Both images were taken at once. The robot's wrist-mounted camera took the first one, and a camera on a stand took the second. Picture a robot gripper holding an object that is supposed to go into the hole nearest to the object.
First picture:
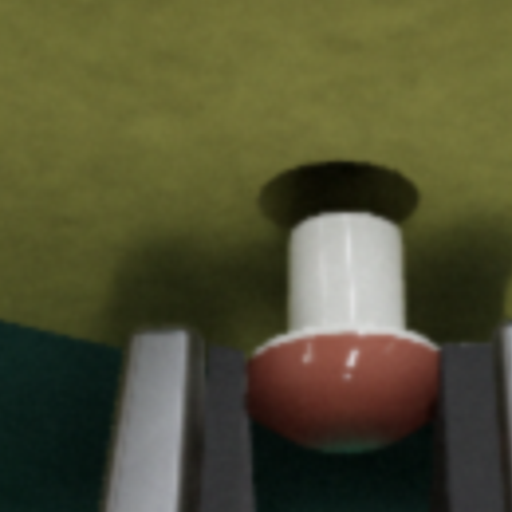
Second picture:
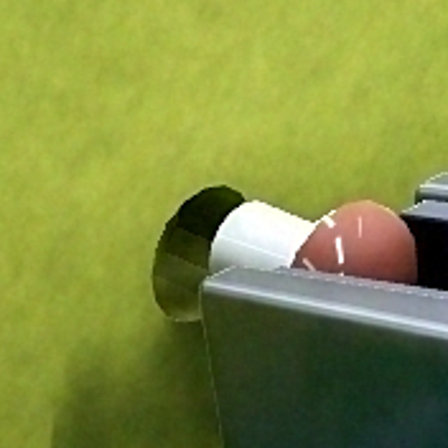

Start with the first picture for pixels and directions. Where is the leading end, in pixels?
[345, 238]
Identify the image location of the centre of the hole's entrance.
[338, 200]
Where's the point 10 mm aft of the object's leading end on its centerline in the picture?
[347, 393]
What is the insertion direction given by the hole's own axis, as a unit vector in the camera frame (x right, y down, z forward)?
[-0.06, -0.83, 0.56]
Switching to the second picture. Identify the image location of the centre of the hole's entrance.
[203, 254]
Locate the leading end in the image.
[243, 248]
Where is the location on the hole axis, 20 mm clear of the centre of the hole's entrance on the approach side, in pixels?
[424, 350]
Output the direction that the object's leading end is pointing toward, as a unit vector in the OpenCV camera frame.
[-0.63, -0.33, 0.70]
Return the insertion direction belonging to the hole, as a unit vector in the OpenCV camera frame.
[-0.63, -0.34, 0.70]
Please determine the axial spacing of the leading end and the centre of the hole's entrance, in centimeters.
0.3 cm
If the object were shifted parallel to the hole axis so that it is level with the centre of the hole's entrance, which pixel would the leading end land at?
[207, 232]
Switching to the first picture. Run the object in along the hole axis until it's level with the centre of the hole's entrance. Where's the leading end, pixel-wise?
[345, 188]
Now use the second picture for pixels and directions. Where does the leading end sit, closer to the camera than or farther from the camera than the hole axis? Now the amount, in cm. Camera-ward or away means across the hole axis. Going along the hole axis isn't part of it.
closer, 0.1 cm
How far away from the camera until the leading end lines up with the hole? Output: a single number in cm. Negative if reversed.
0.1
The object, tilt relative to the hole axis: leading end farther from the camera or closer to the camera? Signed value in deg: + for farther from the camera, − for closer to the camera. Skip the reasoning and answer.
0.2
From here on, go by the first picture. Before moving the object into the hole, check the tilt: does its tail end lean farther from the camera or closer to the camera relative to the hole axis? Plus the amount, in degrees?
closer, 0.3 degrees
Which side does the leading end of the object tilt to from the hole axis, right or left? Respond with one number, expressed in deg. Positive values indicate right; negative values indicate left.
0.1
